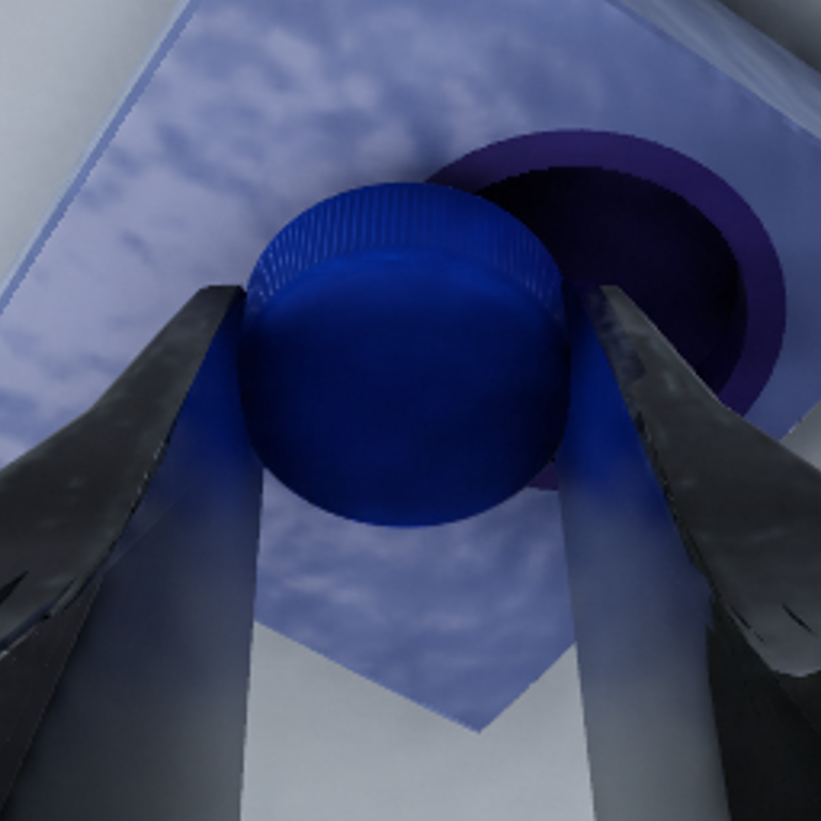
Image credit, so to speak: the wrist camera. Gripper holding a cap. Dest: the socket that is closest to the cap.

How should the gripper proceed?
Tilt the cap's back end 3.1° to the left, pivoting on its leading end. Move the cap 15.6 mm to the right. Then slide it straight in.
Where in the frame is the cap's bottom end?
(406, 326)
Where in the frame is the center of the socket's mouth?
(572, 323)
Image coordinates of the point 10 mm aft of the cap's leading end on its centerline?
(404, 387)
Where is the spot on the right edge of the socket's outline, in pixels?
(746, 328)
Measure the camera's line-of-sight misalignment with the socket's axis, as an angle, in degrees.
32.9
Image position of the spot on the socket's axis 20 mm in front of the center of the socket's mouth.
(577, 451)
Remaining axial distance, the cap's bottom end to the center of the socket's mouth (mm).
2.3 mm
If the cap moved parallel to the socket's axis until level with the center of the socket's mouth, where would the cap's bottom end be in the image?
(407, 313)
